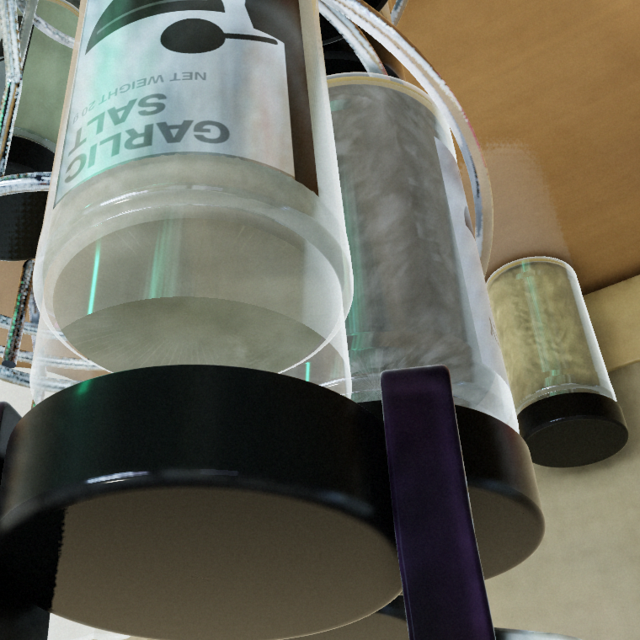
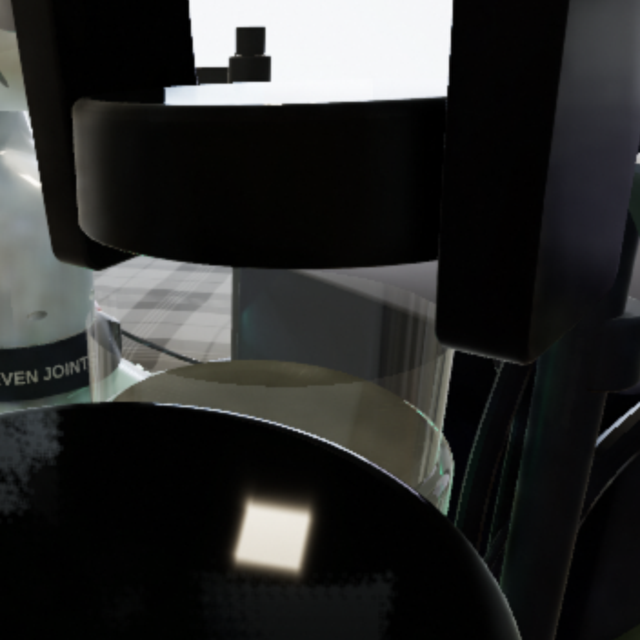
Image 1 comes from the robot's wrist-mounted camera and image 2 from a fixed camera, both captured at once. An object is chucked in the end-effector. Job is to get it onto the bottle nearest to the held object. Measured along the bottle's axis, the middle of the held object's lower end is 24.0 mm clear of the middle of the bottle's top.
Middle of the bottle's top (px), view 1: (191, 314)
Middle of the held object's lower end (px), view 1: (202, 470)
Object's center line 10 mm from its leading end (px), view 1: (200, 555)
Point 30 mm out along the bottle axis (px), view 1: (184, 527)
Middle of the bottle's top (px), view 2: (259, 416)
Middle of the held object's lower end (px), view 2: (292, 214)
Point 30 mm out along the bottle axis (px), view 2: (267, 155)
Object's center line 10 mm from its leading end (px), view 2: (296, 114)
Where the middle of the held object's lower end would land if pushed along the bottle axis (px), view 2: (283, 418)
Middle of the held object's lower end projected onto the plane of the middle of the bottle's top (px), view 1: (205, 305)

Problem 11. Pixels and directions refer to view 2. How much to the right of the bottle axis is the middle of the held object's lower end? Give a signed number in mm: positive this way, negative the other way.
3

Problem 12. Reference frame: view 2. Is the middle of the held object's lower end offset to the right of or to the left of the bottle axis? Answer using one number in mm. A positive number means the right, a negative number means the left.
3

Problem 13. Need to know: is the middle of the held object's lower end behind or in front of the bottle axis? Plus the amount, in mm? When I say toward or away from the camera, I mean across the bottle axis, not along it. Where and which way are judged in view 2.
0 mm

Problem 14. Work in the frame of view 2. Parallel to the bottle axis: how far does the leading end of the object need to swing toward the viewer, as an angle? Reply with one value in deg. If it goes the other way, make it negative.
0

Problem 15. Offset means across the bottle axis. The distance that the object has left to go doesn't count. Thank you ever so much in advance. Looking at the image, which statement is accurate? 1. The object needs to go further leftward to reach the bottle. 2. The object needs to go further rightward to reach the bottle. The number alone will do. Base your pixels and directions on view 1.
1

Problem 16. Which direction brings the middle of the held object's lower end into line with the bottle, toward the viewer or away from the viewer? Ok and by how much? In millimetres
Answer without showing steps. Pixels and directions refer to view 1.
Away, 2 mm

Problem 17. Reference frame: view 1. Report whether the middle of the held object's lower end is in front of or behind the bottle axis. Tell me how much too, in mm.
In front, 2 mm
